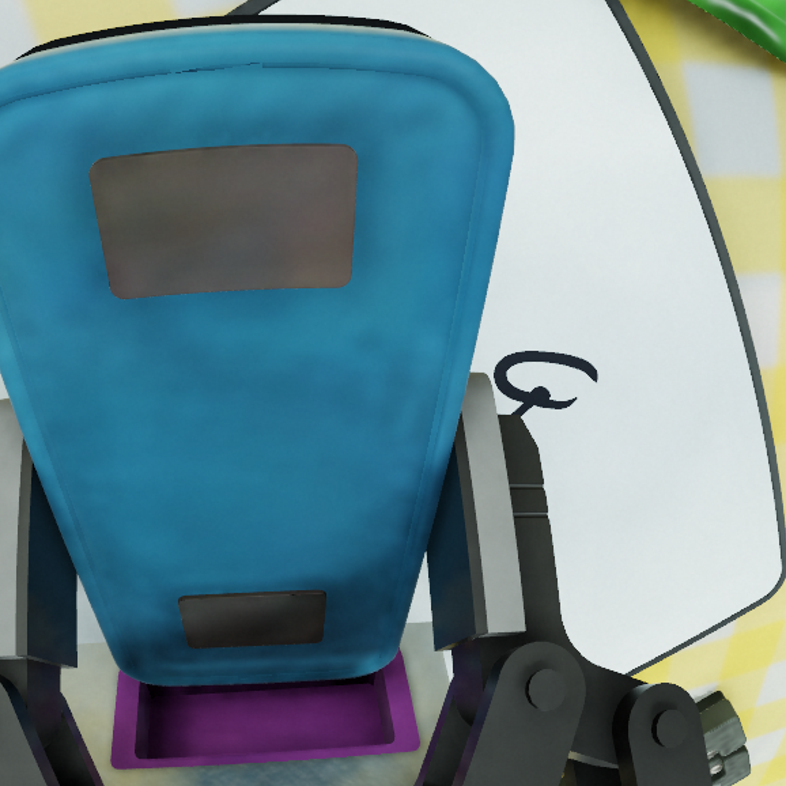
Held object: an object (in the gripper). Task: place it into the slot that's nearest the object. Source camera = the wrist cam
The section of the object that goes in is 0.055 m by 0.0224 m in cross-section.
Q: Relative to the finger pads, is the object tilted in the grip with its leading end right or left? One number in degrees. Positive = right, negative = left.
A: -1

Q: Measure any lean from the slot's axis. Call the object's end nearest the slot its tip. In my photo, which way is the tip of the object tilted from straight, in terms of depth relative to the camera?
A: Away from the camera

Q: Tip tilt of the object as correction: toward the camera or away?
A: As correction, the tip should be tilted 4° toward the camera.

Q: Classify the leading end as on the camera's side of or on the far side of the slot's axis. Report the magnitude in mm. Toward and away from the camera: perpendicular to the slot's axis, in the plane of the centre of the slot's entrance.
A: 9.0 mm to the far side

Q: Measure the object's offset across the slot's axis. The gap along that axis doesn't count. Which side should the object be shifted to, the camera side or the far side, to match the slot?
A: The camera side, 9.0 mm.

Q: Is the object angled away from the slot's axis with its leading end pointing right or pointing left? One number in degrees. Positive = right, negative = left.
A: -1

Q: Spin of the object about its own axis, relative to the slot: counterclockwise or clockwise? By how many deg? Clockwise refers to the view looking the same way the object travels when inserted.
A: 1 deg clockwise

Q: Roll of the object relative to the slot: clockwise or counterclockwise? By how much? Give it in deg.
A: 1 deg clockwise

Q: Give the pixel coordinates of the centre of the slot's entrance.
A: [262, 705]

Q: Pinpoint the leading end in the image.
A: [256, 639]

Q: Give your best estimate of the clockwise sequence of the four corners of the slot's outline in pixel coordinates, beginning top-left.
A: [139, 668], [380, 653], [395, 743], [134, 759]

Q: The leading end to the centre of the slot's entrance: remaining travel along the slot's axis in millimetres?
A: 12.4 mm

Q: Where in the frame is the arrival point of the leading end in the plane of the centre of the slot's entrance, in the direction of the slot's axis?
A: [259, 670]

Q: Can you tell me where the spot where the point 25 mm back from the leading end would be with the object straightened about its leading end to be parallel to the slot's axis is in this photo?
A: [249, 559]
